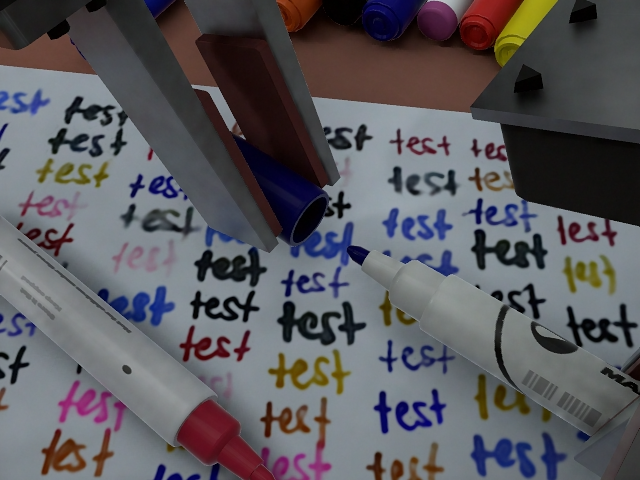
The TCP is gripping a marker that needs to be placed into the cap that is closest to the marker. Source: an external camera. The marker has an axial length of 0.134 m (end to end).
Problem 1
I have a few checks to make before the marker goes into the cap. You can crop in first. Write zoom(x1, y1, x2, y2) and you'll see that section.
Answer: zoom(220, 140, 430, 350)
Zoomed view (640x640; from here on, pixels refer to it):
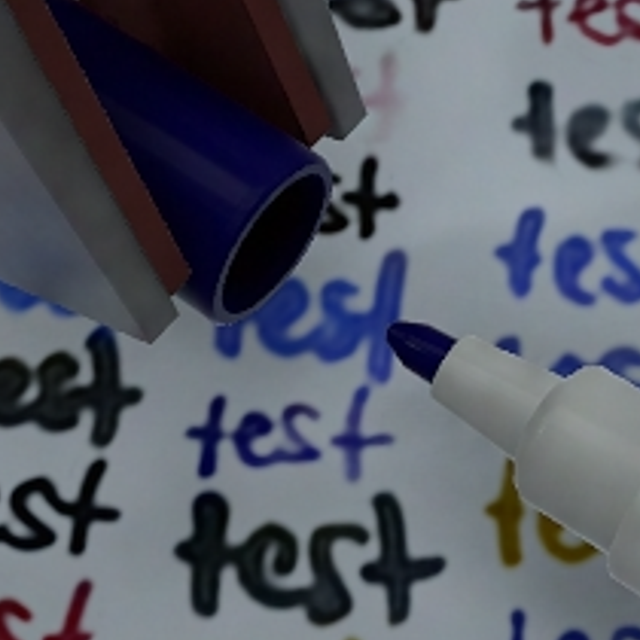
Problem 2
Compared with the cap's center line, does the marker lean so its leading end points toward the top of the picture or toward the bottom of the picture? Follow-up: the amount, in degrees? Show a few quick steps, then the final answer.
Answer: Leading end at x=385, y=326
20 mm back along its center line: x=585, y=447
If it were straight, that would be at x=579, y=458
The difference has a component of 12.8 px toward the top of the picture
At about 12.21 px/mm, that's 12.8 / 12.21 = 1.0 mm
Its tail end leans asin(1.0 / 20) = 3° that way, so its leading end points toward the bottom of the picture
Answer: Down, 3 degrees
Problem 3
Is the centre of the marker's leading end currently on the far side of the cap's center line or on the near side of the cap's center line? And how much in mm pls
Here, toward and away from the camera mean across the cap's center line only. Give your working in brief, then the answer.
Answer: Leading end at x=385, y=326, cap at x=274, y=244
Gap along the axis ≈ 9.2 mm
Pushed straight in, it lands at x=301, y=269
Its miss has a component of 36.4 px to the far side
Scale that way ≈ 3.9 px/mm
Offset = 36.4 / 3.9 = 9.3 mm
Answer: Far side, 9.3 mm
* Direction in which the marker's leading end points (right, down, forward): [-0.80, -0.49, 0.35]
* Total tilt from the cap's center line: 4 degrees
